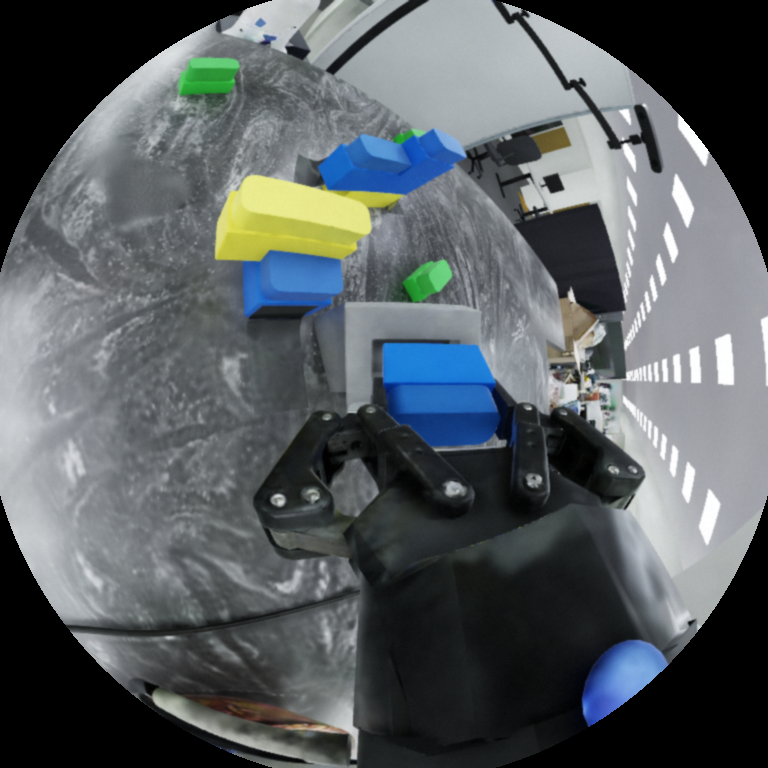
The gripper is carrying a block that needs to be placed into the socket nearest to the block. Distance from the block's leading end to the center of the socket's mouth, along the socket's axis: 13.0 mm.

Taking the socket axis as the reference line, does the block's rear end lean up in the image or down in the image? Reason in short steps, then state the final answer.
Leading end at [429, 362]
50 mm back along its center line: [442, 418]
If it were straight, that would be at [454, 393]
The difference has a component of 27.0 px down in the image
At about 1.7 px/mm, that's 27.0 / 1.7 = 15.9 mm
Its rear end leans asin(15.9 / 50) = 19° that way, so its leading end points up in the image
So: down
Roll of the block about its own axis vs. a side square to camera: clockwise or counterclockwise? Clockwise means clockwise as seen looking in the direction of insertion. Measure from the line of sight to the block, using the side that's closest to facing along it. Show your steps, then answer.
Across its leading end, its midline runs from [382, 362] to [473, 363]
Square to the camera, that would run from [384, 373] to [474, 352]
So it's rolled about 17° clockwise
So: clockwise
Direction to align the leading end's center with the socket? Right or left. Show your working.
Leading end at [429, 362], socket at [416, 361]
Gap along the axis ≈ 13.0 mm
Pushed straight in, it lands at [424, 357]
Its miss has a component of 8.3 px right
Scale that way ≈ 1.36 px/mm
Offset = 8.3 / 1.36 = 6.1 mm
So: left
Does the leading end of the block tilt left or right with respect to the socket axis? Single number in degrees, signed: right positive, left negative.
5
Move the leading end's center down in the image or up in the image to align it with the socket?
down
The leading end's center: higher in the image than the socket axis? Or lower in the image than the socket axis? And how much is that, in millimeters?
higher, 2.9 mm
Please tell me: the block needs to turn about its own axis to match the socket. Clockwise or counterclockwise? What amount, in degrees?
clockwise, 2°
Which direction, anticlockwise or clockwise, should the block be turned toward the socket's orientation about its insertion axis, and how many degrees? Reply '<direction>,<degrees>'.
clockwise,2
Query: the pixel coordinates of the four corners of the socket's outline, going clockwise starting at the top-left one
[371, 339], [460, 340], [455, 381], [371, 383]
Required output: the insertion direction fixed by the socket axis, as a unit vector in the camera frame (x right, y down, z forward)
[-0.11, -0.38, 0.92]
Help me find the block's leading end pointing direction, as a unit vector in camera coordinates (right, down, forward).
[-0.01, -0.66, 0.75]
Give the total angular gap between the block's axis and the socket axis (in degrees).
19°
